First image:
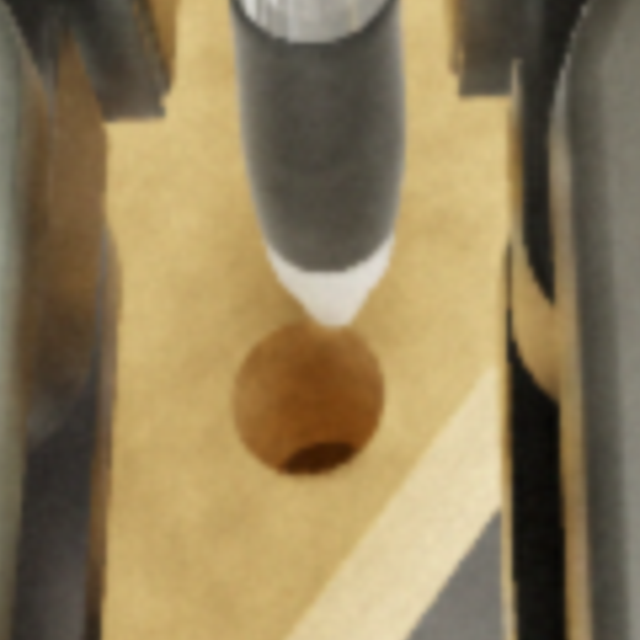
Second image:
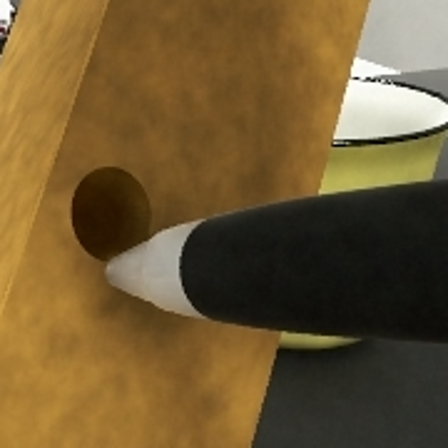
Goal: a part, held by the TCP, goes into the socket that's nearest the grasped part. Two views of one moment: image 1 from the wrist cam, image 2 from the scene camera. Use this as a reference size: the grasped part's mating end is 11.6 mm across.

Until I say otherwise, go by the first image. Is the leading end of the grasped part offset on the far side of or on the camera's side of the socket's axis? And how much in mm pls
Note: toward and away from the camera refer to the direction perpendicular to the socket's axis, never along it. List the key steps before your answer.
The first image: leading end at (334, 304), socket at (308, 396)
The second image: leading end at (117, 272), socket at (112, 214)
Let g be the gap along the axis, d the offset away from the first image's camera, and s the offset to the right in the first image
s ≈ 3.1 mm
In the first image it looks 6.4 mm out along the axis: 0.36 g + 0.93 d - 0.02 s = 6.4
In the second image it looks -0.4 mm out along the axis: 0.58 g + 0.24 d - 0.78 s = -0.4
Solving: g = 0.7 mm, d = 6.7 mm
So: 6.7 mm to the far side
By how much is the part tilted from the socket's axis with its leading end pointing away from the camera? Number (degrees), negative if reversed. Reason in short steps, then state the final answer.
Leading end at (334, 304)
30 mm back along its center line: (324, 137)
If it were straight, that would be at (312, 132)
The difference has a component of 7.4 px towards the camera
At about 12.86 px/mm, that's 7.4 / 12.86 = 0.6 mm
Its tail end leans asin(0.6 / 30) = 1° that way, so its leading end points away from the camera
So: 1
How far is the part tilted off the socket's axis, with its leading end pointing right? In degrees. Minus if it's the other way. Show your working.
Leading end at (334, 304)
30 mm back along its center line: (324, 137)
If it were straight, that would be at (312, 132)
The difference has a component of 10.9 px right
At about 14.16 px/mm, that's 10.9 / 14.16 = 0.8 mm
Its tail end leans asin(0.8 / 30) = 2° that way, so its leading end points left
So: -2
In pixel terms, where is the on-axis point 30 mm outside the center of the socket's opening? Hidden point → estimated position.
(282, 233)
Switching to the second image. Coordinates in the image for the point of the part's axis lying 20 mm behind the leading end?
(231, 268)
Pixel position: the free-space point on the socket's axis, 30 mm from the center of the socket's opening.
(314, 182)
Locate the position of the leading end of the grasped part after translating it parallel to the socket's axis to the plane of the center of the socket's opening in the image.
(114, 272)
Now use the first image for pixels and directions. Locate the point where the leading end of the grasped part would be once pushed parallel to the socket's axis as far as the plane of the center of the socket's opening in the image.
(335, 308)
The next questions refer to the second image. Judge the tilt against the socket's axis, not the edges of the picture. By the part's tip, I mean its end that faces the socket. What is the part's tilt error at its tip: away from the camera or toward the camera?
The tip is off by 2° away from the camera.
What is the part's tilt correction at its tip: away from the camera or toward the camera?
The tip needs 2° toward the camera.
